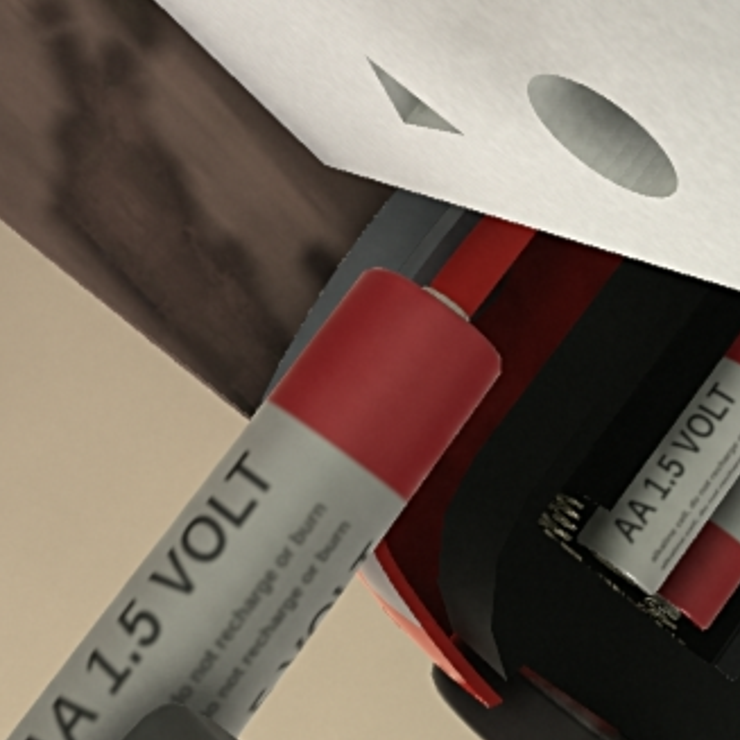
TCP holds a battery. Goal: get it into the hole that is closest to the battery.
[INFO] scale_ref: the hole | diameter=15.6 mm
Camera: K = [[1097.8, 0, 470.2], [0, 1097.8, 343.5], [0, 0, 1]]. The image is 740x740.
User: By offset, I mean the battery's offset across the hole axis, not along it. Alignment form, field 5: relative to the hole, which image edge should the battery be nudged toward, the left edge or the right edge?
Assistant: Right edge

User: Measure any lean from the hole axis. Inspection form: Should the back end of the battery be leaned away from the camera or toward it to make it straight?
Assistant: The back end should be leaned 3° away from the camera.
